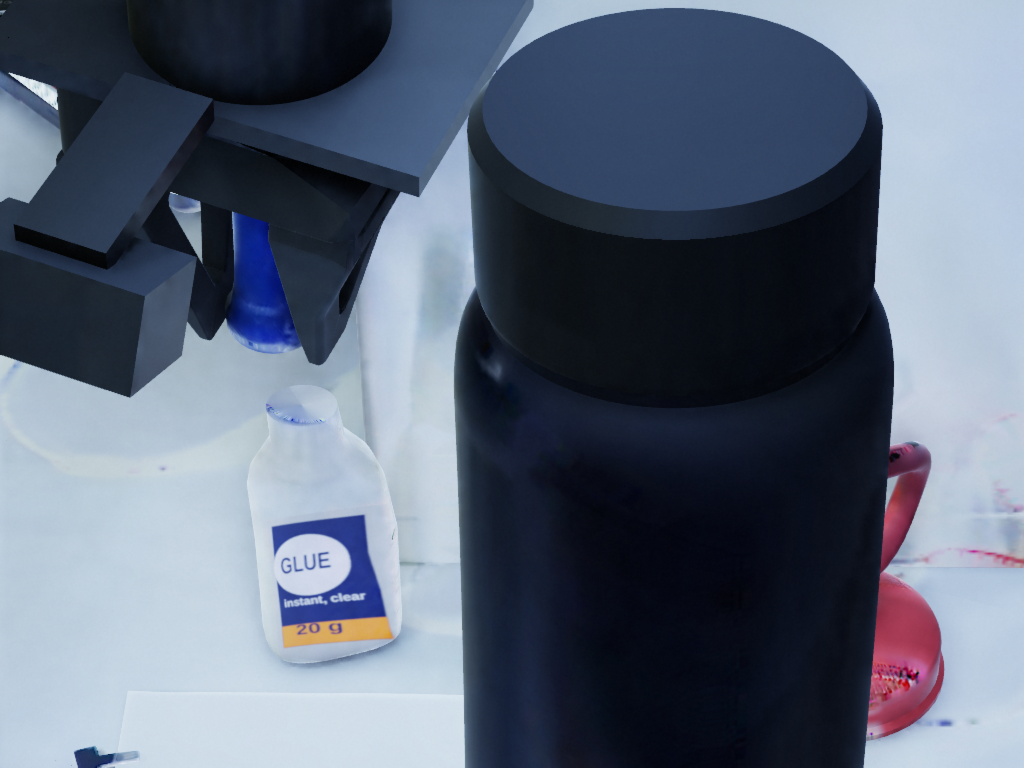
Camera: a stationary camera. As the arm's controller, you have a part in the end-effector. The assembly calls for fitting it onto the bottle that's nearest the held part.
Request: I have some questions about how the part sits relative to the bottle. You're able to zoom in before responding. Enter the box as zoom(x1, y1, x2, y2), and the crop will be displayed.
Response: zoom(70, 80, 460, 470)
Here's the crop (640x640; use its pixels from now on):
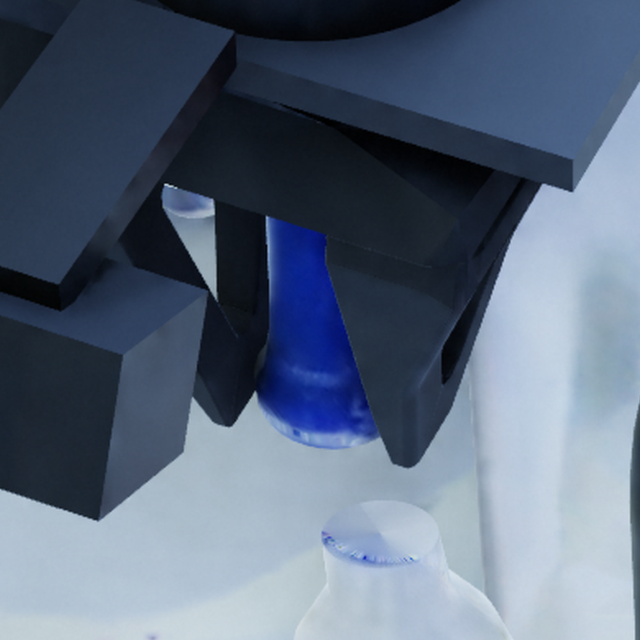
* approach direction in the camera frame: [0.02, 0.80, 0.60]
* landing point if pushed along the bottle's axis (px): [342, 506]
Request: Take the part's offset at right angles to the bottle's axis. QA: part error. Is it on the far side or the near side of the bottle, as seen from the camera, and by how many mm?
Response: Far side, 7.5 mm
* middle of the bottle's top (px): [380, 533]
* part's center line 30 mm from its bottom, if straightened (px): [318, 228]
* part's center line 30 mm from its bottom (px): [313, 253]
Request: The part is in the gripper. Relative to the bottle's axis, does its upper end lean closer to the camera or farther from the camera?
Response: closer
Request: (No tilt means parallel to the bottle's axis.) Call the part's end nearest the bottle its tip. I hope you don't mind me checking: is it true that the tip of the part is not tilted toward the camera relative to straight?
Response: Yes
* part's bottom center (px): [333, 397]
